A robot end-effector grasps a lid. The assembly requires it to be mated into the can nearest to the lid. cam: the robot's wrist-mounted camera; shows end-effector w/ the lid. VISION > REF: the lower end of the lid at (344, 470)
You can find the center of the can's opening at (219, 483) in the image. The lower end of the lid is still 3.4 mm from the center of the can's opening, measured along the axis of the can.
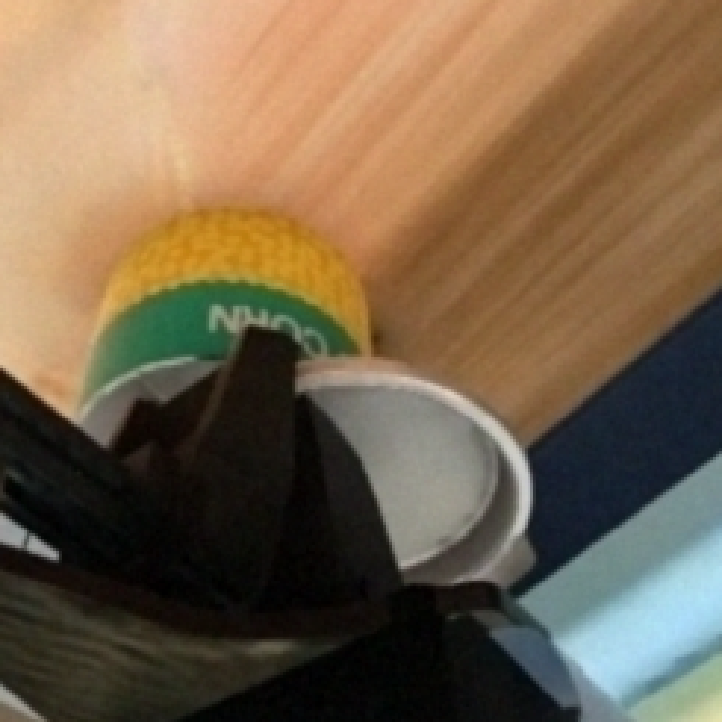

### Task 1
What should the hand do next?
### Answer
Tilt the lid's back end 2.6° to the near side, pivoting on its leading end. Move the lid 23 mm left and 8 mm to the far side. Then guide it straight in.
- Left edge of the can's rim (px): (67, 477)
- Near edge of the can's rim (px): (217, 361)
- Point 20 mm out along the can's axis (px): (211, 566)
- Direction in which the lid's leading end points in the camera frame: [0.06, -0.59, 0.81]
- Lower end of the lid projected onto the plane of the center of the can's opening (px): (344, 457)
